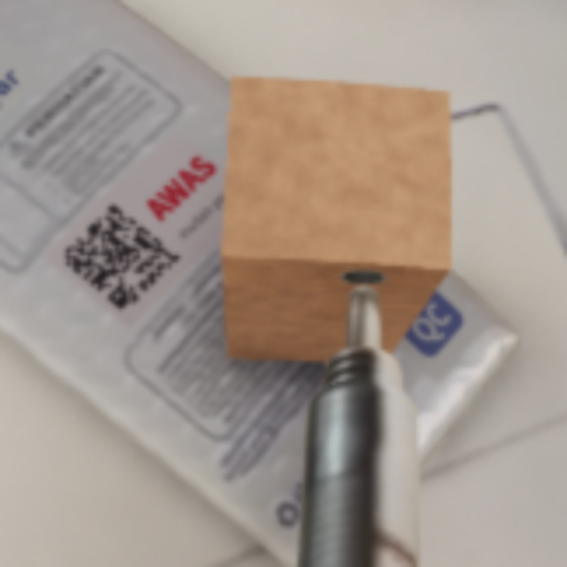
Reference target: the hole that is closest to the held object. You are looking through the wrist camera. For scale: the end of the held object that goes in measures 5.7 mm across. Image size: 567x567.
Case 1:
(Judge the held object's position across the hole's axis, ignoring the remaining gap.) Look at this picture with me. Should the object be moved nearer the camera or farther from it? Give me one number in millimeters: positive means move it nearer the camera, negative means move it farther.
-3 mm
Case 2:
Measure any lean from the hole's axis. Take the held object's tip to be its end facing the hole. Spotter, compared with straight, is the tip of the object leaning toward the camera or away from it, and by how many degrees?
Away from the camera, 28°
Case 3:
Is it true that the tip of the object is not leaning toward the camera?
Yes
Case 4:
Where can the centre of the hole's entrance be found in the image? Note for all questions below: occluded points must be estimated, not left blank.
(363, 277)
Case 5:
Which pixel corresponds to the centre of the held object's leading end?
(364, 296)
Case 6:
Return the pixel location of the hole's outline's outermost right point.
(383, 278)
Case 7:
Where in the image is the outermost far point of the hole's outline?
(363, 283)
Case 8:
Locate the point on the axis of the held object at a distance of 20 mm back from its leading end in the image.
(362, 385)
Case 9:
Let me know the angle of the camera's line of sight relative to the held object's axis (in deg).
44 degrees
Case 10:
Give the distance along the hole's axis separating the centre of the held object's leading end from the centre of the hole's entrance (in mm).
5 mm
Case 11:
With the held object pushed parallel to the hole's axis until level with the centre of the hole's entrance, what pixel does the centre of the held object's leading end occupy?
(364, 271)
